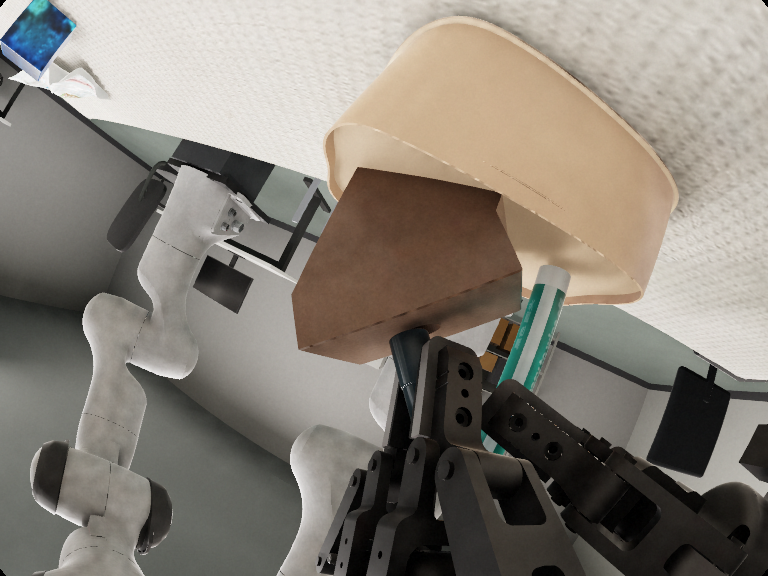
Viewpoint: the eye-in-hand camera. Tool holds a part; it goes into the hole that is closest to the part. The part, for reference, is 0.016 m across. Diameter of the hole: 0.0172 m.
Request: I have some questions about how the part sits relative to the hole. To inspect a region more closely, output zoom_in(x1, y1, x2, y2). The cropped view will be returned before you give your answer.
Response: zoom_in(340, 290, 460, 410)
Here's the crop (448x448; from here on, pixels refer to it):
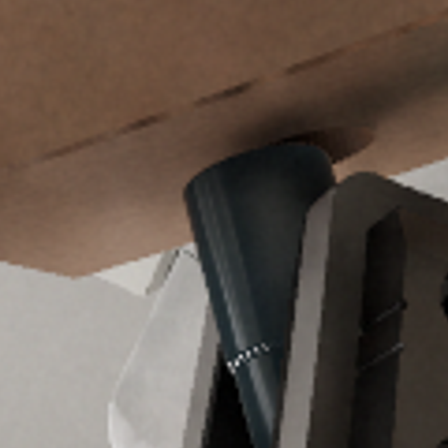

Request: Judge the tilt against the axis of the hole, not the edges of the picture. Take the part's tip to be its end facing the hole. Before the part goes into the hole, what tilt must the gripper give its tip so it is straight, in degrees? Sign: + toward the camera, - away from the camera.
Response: +6°

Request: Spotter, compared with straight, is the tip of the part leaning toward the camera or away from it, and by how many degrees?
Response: Away from the camera, 6°

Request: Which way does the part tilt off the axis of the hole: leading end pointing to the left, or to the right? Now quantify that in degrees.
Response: left, 1°

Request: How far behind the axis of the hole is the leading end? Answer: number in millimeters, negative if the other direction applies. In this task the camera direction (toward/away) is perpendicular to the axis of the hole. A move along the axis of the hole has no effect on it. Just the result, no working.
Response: -8.2

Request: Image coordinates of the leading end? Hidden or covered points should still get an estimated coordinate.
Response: (255, 176)

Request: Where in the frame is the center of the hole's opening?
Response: (301, 155)

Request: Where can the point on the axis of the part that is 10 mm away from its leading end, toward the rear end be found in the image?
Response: (280, 264)

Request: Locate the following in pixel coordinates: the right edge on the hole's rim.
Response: (376, 134)

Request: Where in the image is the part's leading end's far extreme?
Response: (263, 200)

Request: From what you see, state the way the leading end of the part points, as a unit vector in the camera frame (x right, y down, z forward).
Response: [-0.22, -0.84, 0.50]

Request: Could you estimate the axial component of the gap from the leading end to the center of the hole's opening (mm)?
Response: 3.1 mm

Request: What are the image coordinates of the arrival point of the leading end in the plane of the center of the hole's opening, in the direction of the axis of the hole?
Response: (248, 149)
